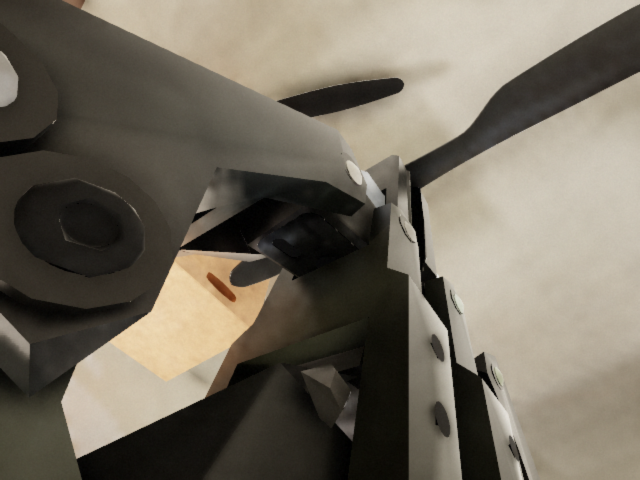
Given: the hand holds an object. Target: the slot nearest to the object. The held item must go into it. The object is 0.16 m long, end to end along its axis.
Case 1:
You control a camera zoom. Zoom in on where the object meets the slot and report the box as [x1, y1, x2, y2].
[180, 220, 280, 320]
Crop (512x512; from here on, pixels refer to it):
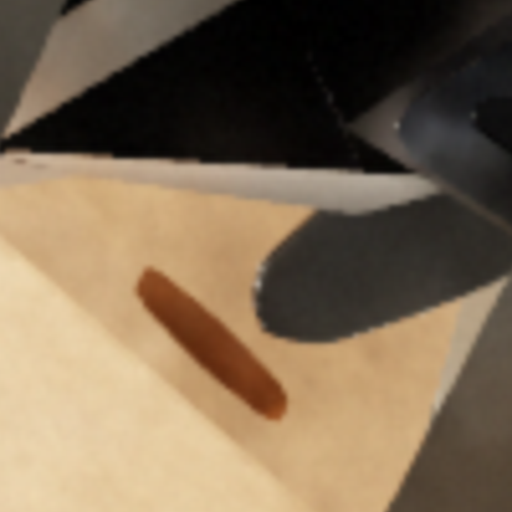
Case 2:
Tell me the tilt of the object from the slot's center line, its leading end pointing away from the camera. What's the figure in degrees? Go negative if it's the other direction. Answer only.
-3
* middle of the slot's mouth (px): (213, 346)
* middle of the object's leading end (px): (266, 319)
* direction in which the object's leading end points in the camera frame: [-0.82, 0.48, 0.32]
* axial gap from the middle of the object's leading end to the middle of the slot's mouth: 5.0 mm
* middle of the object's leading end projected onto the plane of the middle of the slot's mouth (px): (217, 350)
